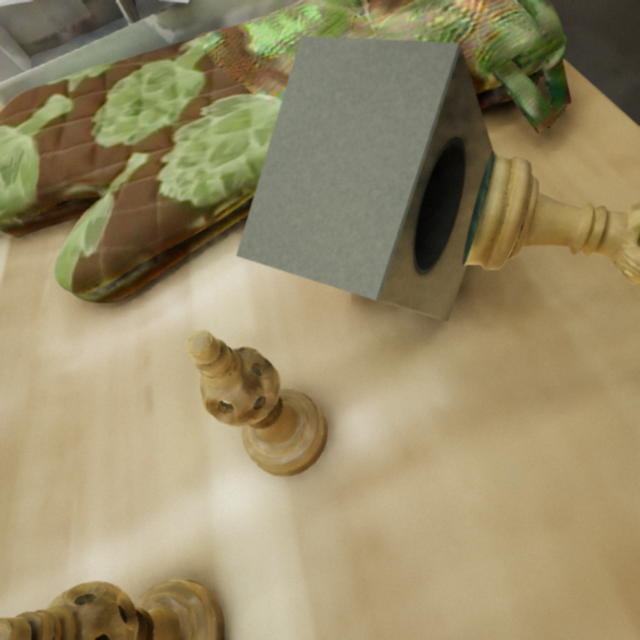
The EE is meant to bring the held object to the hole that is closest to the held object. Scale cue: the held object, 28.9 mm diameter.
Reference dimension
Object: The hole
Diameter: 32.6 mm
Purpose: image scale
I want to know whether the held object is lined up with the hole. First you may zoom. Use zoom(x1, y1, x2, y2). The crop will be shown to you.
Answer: zoom(310, 50, 640, 380)
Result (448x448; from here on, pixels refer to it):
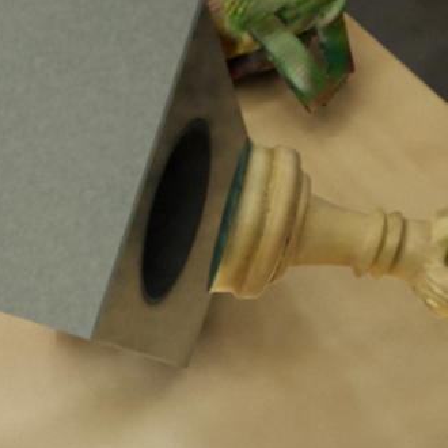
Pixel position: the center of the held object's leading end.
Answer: (226, 217)
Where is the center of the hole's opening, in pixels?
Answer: (177, 216)
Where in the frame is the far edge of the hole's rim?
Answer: (199, 220)
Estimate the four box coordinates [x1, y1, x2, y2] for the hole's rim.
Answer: [142, 126, 208, 298]
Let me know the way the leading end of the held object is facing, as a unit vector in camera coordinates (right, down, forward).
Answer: [-0.95, -0.23, 0.19]
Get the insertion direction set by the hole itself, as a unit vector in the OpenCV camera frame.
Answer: [-0.84, -0.30, 0.44]
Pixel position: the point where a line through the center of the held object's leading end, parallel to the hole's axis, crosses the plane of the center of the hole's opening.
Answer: (181, 208)
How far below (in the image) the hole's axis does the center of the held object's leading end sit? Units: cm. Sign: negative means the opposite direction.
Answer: -0.2
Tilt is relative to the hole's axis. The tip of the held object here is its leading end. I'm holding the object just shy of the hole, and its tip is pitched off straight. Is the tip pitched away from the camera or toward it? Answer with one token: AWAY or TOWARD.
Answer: TOWARD
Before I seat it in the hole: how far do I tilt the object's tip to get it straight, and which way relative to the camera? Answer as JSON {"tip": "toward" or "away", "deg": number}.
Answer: {"tip": "away", "deg": 16}
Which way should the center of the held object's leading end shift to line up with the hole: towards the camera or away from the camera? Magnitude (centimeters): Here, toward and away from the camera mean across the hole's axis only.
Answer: 0.1 cm towards
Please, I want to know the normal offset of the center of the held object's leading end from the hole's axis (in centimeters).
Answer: 0.2
